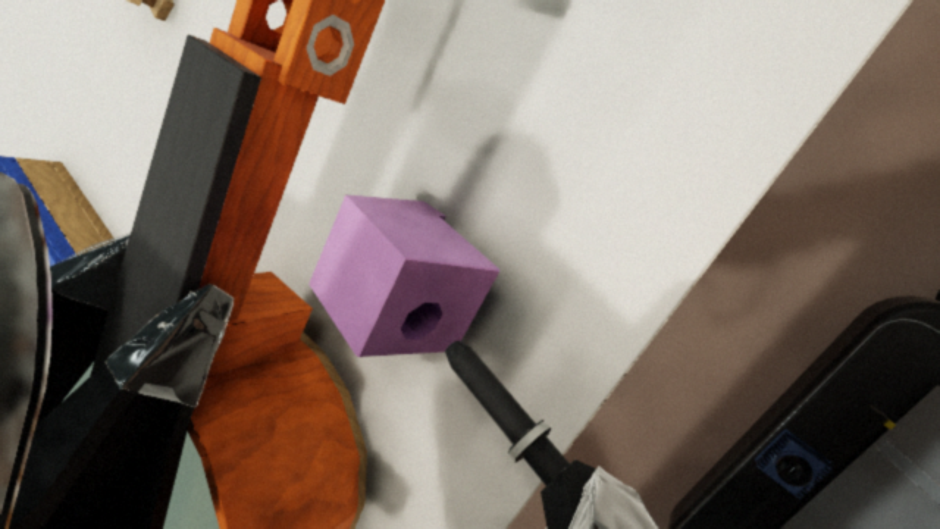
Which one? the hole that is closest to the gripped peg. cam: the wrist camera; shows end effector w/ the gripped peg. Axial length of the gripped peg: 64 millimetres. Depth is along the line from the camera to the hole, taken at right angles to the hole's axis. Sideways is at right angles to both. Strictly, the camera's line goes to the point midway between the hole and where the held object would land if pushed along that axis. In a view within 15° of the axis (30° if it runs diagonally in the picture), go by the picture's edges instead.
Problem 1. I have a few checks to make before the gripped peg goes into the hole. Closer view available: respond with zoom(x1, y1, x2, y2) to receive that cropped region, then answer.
zoom(400, 290, 570, 460)
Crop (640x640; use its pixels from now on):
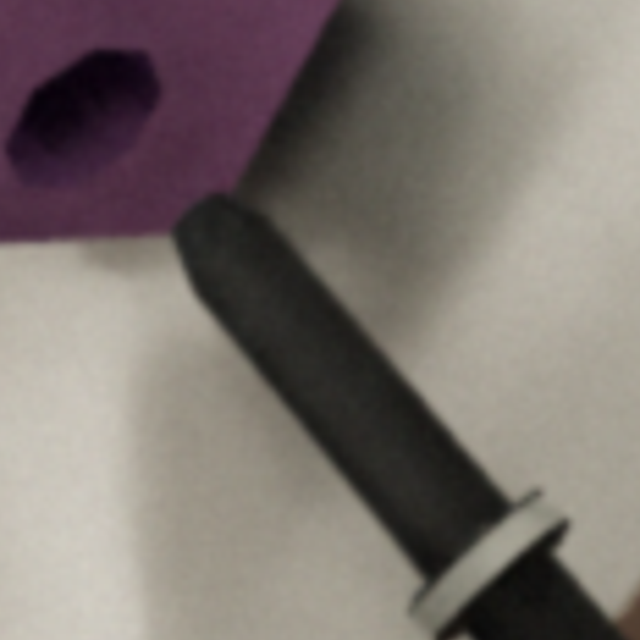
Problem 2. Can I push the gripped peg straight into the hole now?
Not yet. Swing the gripped peg's back end 12.7° towards the camera, pivoting on its leading end. Then push it straight in.
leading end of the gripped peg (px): (196, 214)
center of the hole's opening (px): (85, 119)
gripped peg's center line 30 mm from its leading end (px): (484, 562)
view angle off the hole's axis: 53.2°
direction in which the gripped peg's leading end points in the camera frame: [-0.62, -0.66, 0.43]
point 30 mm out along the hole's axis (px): (333, 410)
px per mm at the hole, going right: 13.8
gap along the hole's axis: 11 mm
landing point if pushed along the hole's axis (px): (111, 115)
